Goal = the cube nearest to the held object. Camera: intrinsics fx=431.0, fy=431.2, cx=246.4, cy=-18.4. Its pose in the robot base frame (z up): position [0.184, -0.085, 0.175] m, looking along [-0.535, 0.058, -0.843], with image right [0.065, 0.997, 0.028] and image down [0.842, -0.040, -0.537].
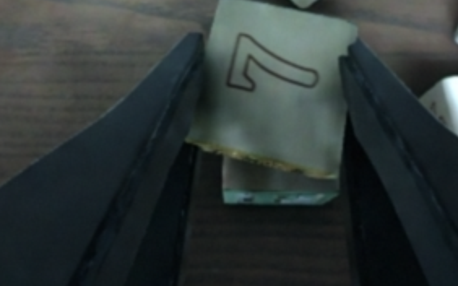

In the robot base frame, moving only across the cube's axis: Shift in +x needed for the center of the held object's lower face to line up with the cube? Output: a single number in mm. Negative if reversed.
+6
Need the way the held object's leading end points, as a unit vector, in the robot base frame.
[-0.14, 0.05, -0.99]
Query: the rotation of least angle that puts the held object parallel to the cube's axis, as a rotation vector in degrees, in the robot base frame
[-3, -8, 0]
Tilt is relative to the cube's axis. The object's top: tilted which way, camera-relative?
Toward the camera.
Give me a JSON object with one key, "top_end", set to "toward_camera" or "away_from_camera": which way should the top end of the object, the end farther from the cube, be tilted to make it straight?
{"top_end": "away_from_camera"}
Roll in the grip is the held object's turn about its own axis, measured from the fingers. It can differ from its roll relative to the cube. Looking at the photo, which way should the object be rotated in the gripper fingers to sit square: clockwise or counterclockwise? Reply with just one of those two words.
counterclockwise
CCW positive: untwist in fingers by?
+11°
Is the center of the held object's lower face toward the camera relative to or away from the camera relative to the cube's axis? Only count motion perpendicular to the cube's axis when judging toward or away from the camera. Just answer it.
away
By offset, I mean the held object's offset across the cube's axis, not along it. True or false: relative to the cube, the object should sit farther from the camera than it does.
False
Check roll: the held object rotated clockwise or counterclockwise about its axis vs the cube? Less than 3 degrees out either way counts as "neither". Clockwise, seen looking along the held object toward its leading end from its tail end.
clockwise
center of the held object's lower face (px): [269, 102]
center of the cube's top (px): [281, 128]
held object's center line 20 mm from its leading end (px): [272, 87]
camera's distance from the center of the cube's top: 12.0 cm
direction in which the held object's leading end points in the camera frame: [0.01, 0.41, 0.91]
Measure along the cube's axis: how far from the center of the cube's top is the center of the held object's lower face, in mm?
Hard to tell from nearly end-on: roughly 0 to 12 mm. A look from the side would settle it.
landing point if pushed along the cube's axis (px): [268, 106]
